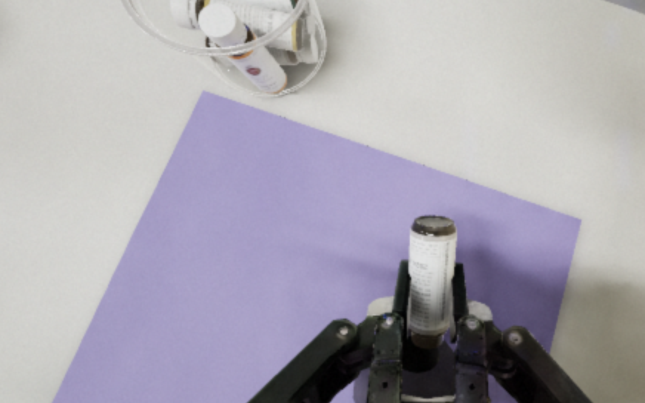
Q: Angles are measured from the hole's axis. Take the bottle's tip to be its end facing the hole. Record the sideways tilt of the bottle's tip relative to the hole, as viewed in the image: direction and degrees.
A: Right, 6.0°

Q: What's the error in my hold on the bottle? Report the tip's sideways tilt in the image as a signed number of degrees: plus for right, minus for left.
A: 6.0°

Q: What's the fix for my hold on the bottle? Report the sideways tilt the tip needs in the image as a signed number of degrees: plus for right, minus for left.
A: -6.0°

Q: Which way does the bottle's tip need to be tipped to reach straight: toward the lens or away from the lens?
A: Away from the lens, by 3.2°.

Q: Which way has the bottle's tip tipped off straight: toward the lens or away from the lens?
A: Toward the lens, by 3.2°.

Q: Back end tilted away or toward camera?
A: away

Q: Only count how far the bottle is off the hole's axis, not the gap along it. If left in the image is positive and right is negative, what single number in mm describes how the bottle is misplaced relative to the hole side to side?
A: -5 mm
